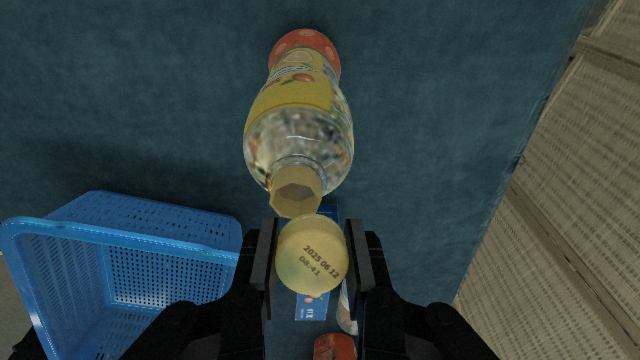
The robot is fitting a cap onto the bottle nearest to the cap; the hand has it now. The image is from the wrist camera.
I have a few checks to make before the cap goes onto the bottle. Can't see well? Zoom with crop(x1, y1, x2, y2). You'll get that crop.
crop(240, 170, 390, 320)
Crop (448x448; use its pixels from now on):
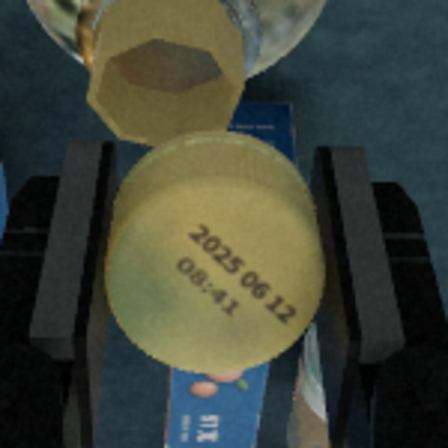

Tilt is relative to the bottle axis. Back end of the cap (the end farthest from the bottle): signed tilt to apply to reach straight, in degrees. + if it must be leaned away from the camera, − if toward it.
21.2°

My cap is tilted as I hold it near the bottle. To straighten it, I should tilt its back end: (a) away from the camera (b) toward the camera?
a

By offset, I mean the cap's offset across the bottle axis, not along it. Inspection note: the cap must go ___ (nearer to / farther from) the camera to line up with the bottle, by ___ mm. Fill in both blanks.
Nearer to, 9.1 mm
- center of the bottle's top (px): (164, 93)
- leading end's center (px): (213, 224)
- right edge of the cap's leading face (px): (315, 226)
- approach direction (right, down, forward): [-0.02, -0.60, 0.80]
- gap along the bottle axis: 19.1 mm
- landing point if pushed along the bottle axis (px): (214, 136)
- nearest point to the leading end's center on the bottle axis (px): (158, 180)
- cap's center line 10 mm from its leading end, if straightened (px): (213, 278)
